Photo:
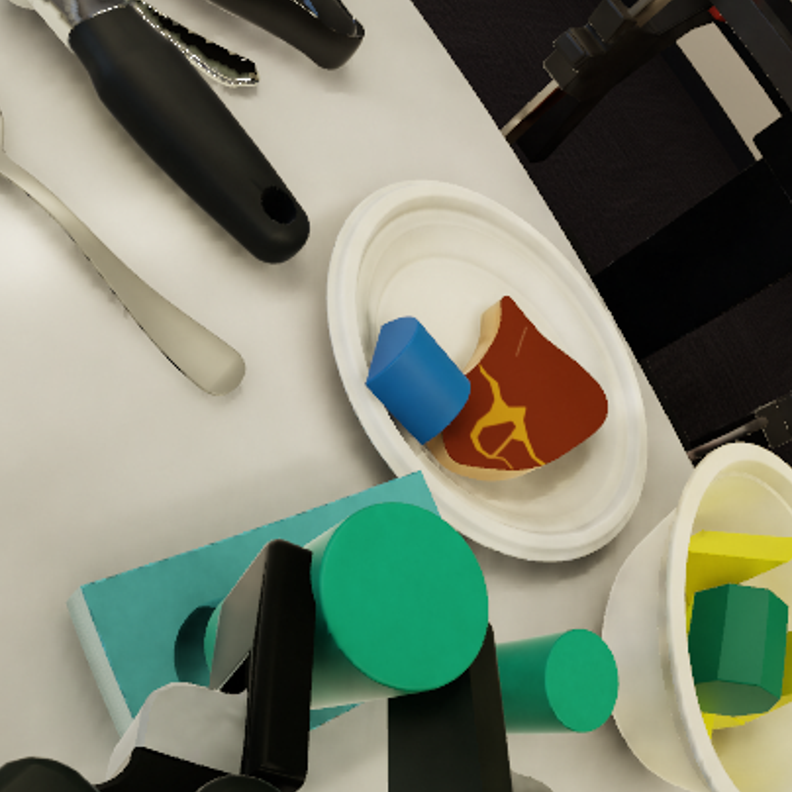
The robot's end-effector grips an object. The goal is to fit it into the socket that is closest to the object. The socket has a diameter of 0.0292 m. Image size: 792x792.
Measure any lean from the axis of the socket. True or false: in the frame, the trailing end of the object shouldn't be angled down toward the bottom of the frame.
False

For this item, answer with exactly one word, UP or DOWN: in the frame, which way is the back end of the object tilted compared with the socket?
UP

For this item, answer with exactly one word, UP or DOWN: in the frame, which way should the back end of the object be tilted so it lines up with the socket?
DOWN

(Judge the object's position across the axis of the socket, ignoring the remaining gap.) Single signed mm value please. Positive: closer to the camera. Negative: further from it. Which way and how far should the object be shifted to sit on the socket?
3.0

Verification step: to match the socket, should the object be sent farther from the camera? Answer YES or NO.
NO

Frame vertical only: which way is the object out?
Toward the top

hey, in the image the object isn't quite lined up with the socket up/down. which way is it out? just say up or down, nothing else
up

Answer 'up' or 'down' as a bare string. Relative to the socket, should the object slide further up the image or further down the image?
down
